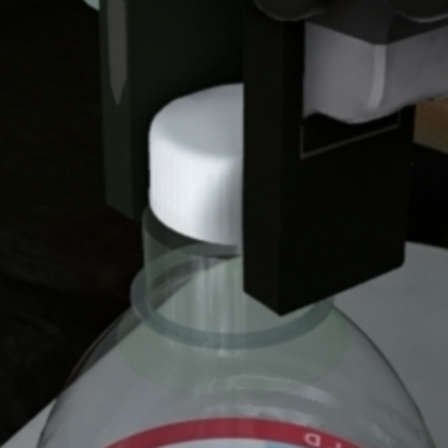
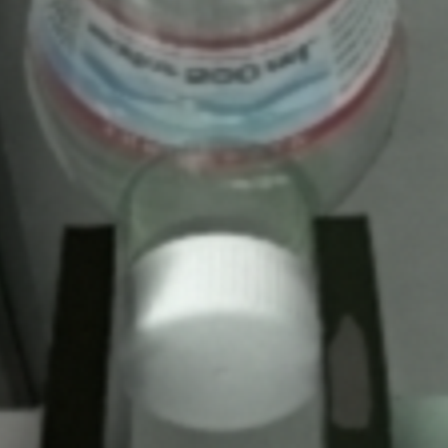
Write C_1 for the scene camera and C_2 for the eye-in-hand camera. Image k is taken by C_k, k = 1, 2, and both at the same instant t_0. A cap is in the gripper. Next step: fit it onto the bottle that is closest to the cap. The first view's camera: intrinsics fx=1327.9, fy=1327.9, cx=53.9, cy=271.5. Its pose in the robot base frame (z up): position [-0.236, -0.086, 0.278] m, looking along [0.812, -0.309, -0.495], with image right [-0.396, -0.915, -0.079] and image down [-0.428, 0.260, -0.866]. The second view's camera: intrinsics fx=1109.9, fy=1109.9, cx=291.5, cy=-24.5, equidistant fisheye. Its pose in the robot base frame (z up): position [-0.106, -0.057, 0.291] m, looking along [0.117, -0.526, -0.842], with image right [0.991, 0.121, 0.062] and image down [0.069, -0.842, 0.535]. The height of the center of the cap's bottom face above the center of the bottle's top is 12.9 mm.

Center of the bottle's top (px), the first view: (231, 286)
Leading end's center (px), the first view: (250, 196)
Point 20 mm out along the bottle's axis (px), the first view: (229, 155)
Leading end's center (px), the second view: (220, 307)
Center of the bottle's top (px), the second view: (218, 219)
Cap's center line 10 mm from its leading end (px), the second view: (221, 367)
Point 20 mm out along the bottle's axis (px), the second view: (221, 332)
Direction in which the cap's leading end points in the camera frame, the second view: [-0.05, -0.54, 0.84]
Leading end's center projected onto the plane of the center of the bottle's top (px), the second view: (219, 236)
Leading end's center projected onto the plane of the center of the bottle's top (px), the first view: (251, 278)
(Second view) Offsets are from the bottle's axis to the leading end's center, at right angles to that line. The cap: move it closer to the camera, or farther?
Closer
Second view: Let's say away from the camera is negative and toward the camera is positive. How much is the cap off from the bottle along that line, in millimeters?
-3.4 mm
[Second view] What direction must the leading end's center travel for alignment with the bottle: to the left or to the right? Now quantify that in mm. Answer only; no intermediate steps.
0.0 mm
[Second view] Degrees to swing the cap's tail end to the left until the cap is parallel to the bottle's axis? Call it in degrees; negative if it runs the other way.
-0.7
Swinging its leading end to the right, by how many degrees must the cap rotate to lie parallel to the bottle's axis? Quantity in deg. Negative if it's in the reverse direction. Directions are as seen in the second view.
-0.7
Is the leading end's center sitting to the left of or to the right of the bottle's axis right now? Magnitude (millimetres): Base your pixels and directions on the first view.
Right, 2.7 mm
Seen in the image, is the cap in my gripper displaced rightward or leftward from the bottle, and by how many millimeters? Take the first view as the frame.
Rightward, 2.7 mm
